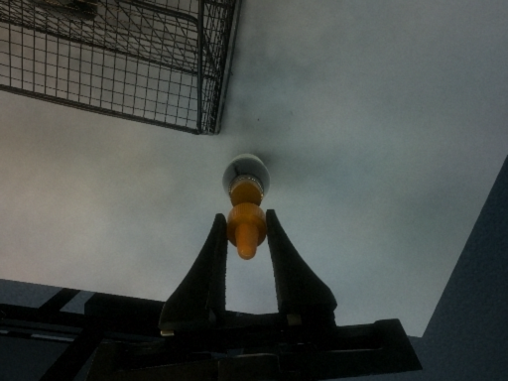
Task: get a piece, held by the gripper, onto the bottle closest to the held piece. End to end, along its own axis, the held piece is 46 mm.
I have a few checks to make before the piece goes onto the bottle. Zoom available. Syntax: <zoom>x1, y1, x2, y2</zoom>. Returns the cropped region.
<zoom>180, 170, 290, 280</zoom>
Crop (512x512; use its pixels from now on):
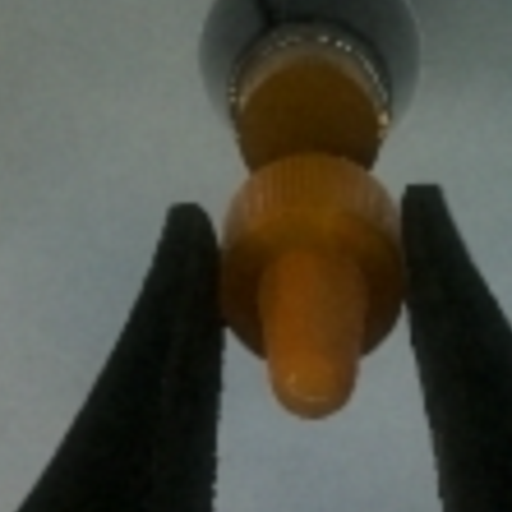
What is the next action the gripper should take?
Tilt the piece's back end 4.9° closer to the camera, pivoting on its leading end. Shift the piece 17 mm closer to the camera. Then guide it straight on.
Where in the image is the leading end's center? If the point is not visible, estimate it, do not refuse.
[312, 235]
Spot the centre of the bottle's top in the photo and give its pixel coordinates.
[309, 135]
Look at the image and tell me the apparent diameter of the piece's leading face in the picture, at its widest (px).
180 px
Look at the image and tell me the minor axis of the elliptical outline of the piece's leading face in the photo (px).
161 px
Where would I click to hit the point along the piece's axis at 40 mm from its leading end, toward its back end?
[313, 370]
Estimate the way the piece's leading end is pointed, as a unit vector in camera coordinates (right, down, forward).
[-0.04, -0.32, 0.95]
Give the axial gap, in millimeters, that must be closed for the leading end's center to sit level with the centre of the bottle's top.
Unclear at this size: roughly 0 to 17 mm. A closer look would help.
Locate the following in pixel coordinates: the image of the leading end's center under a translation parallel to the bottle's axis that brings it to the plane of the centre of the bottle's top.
[312, 226]
